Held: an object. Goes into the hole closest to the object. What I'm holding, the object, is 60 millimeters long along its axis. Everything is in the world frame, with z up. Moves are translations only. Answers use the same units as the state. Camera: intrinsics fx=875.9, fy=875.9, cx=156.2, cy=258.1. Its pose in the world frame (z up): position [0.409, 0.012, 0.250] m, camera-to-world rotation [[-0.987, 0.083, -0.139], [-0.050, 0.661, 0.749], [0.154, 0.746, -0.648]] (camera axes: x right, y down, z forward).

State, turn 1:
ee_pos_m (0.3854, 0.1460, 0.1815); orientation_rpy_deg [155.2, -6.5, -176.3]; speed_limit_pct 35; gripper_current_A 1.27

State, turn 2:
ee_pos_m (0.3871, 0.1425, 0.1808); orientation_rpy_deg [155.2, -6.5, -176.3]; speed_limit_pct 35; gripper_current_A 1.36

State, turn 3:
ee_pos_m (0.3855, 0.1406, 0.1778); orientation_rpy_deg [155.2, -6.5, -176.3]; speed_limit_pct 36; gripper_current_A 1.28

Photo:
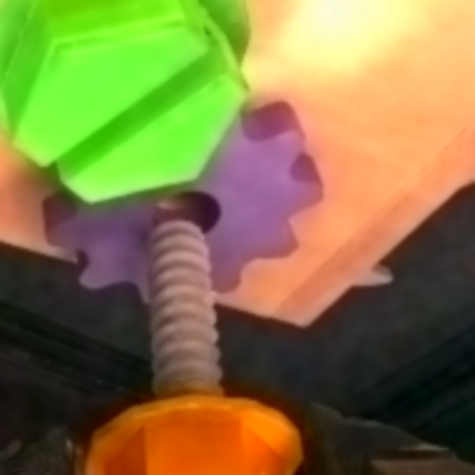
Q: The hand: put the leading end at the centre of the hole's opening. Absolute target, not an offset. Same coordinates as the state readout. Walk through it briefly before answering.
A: Now at (0.3855, 0.1406, 0.1778)
Move by (-0.0024, -0.0035, -0.0020)
x: 0.3855 - 0.0024 = 0.3831
y: 0.1406 - 0.0035 = 0.1371
z: 0.1778 - 0.0020 = 0.1758
So: (0.3831, 0.1371, 0.1758)
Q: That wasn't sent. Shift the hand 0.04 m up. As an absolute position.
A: (0.3855, 0.1406, 0.2178)
